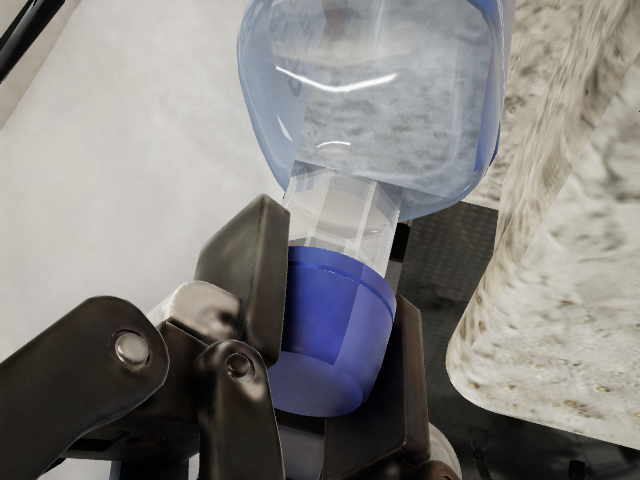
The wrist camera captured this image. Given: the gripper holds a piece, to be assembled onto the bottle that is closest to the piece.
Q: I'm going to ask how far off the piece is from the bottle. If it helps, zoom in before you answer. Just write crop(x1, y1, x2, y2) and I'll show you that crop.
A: crop(200, 190, 450, 440)
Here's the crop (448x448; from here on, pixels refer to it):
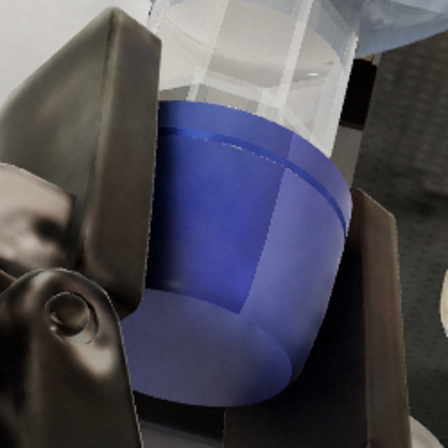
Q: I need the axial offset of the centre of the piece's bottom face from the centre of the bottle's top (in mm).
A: 4.8 mm
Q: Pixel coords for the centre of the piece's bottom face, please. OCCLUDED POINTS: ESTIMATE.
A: (214, 180)
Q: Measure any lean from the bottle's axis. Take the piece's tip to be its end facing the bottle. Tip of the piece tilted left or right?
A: Left
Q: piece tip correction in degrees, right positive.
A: 2
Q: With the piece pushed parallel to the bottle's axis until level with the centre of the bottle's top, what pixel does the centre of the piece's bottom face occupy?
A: (224, 146)
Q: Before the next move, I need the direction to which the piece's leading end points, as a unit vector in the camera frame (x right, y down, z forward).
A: [0.20, -0.77, 0.60]
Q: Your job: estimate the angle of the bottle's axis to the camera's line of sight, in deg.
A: 58 degrees
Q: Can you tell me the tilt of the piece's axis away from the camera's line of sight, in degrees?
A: 57 degrees
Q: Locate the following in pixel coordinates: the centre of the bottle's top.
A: (219, 145)
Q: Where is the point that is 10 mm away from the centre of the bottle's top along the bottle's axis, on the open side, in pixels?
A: (197, 218)
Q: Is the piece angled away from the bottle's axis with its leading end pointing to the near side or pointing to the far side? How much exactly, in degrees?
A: Far side, 3 degrees
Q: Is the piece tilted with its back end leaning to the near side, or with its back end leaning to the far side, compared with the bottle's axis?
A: Near side
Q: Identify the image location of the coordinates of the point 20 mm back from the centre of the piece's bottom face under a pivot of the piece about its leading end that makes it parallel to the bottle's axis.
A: (168, 339)
